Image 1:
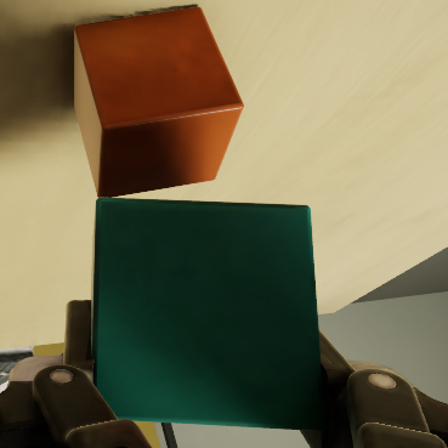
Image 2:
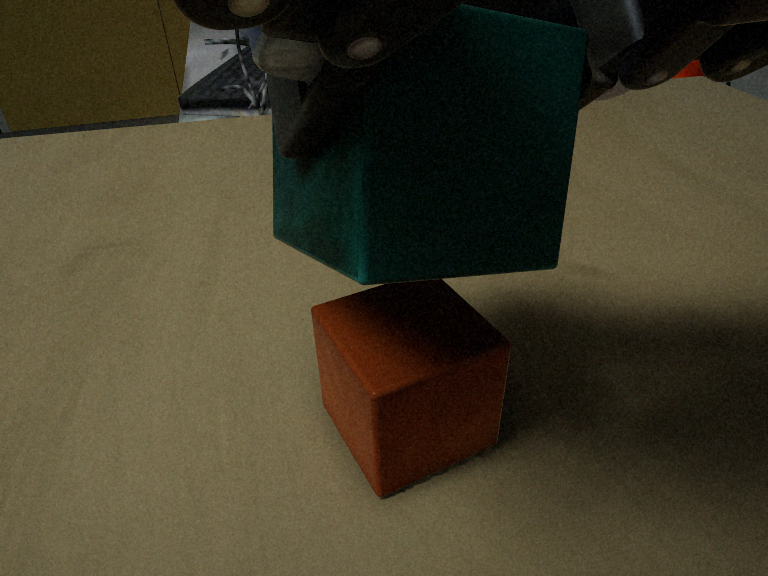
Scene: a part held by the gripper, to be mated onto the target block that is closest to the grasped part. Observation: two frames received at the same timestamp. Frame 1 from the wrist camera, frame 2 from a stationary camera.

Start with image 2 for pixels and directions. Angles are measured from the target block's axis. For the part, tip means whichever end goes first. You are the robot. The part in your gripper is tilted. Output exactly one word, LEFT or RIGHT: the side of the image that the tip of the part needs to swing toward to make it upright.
RIGHT
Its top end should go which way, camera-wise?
Toward the camera.
